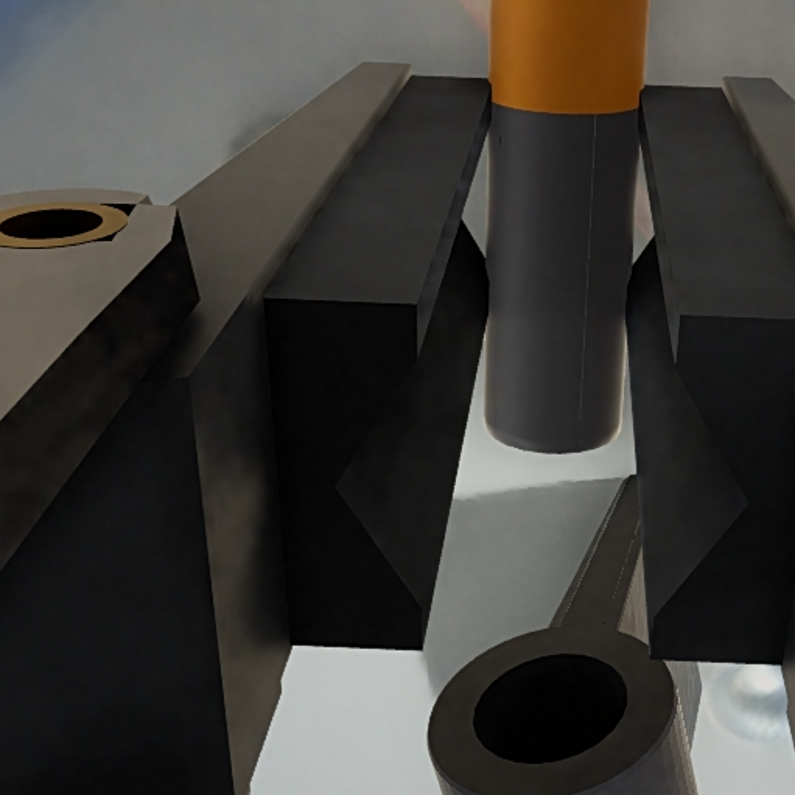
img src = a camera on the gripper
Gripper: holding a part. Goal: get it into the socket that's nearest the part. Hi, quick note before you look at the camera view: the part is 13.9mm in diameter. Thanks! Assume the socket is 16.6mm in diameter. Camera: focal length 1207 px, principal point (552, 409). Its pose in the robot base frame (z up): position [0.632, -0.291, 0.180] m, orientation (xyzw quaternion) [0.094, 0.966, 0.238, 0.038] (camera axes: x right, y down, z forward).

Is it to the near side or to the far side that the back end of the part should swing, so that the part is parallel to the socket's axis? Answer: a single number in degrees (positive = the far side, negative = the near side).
-1
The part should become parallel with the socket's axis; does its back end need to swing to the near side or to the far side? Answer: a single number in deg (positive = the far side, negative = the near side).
-1
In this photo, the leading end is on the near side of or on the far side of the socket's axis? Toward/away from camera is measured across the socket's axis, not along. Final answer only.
far side
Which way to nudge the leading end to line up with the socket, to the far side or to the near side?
near side
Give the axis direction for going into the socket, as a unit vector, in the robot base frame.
[0.00, 1.00, 0.00]
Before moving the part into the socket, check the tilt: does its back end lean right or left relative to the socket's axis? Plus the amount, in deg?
right, 14°
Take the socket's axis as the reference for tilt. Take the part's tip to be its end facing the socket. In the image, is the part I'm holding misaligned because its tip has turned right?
No
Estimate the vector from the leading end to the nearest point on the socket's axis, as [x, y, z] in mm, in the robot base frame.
[5.6, 0.0, 8.9]
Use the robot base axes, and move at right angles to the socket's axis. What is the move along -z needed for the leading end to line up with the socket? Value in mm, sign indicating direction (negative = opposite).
-8.9
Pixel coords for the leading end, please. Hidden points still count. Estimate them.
(551, 431)
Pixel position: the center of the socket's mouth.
(549, 705)
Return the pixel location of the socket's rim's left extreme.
(473, 725)
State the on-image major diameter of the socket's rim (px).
158 px
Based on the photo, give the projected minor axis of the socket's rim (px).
104 px
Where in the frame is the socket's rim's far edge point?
(539, 657)
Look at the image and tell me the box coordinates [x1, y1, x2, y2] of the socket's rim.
[472, 653, 627, 763]
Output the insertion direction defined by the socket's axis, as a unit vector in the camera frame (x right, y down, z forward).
[0.20, 0.87, 0.45]
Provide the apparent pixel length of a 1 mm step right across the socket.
9.4
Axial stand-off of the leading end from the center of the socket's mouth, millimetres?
27.8 mm
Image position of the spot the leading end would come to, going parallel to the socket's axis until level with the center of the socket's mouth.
(601, 644)
